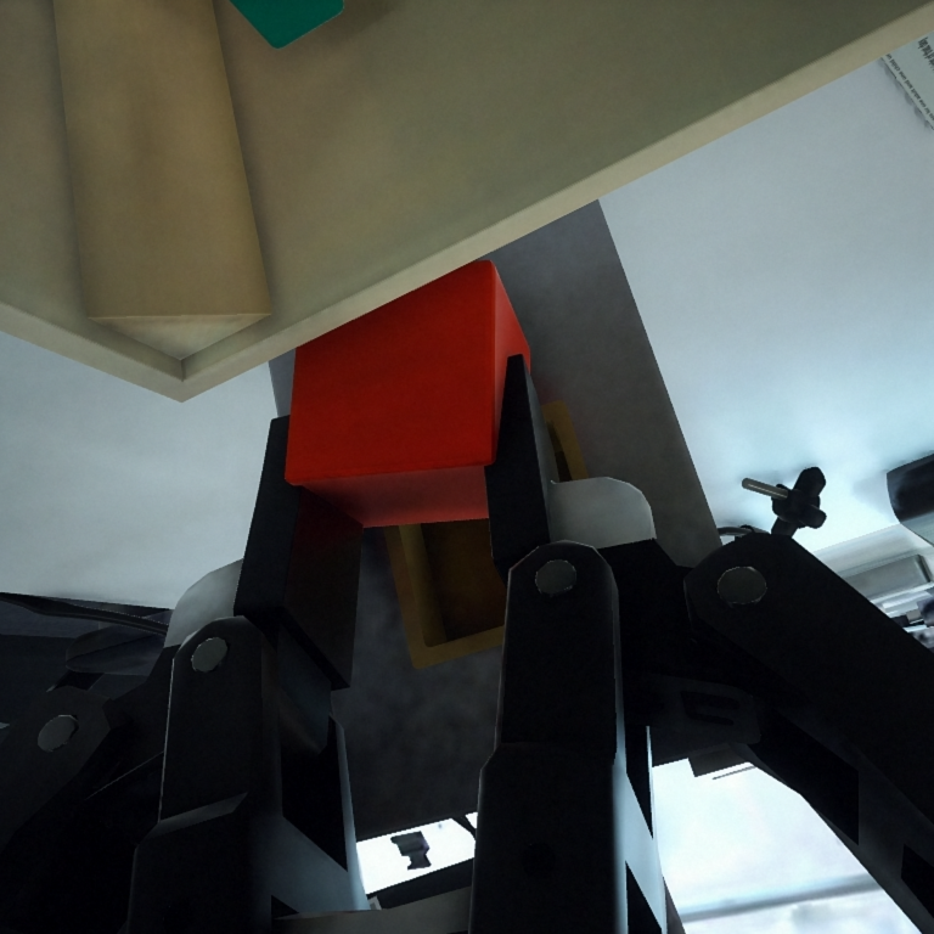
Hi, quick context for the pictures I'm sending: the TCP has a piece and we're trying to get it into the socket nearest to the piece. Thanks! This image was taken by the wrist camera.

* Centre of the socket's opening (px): (491, 530)
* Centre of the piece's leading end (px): (445, 437)
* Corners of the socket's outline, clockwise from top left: (386, 470), (553, 417), (607, 596), (425, 648)
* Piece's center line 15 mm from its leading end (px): (418, 401)
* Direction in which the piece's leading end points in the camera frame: [0.25, 0.32, 0.91]
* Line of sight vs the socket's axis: 18°
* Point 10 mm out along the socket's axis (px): (478, 515)
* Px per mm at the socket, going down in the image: 5.9
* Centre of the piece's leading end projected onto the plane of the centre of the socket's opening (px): (453, 446)
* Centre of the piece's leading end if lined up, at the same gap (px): (484, 523)
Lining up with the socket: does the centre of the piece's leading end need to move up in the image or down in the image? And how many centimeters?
1.5 cm down
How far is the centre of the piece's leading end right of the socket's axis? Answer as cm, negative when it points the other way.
-0.7
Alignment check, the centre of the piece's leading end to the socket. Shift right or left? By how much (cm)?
0.7 cm right
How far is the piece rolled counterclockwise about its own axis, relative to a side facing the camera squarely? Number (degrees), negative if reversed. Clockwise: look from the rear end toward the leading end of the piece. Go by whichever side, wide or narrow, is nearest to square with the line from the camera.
-36
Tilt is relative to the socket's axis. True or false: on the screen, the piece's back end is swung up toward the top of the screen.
True
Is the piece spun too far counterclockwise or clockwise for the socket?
Clockwise
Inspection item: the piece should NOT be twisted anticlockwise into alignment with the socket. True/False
False
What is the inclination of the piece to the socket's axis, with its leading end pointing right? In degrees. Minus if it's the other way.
2
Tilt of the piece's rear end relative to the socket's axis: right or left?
Left
